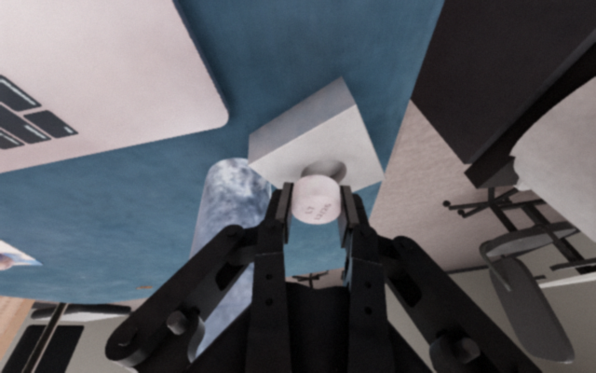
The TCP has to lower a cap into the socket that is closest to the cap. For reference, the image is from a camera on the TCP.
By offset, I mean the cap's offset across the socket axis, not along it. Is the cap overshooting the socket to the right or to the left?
left
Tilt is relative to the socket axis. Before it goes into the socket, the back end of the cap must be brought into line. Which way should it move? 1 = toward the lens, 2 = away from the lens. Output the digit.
2
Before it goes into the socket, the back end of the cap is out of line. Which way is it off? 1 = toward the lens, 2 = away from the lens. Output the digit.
1
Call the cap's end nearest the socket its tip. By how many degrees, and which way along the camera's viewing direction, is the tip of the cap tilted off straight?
7° away from the camera
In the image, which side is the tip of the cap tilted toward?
Right
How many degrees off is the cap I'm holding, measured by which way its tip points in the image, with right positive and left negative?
9°
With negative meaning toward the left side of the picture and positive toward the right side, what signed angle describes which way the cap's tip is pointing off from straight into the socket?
+9°
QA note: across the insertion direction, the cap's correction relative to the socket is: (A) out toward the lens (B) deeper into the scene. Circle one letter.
B
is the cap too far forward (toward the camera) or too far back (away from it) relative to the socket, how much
too far forward, 4.8 mm
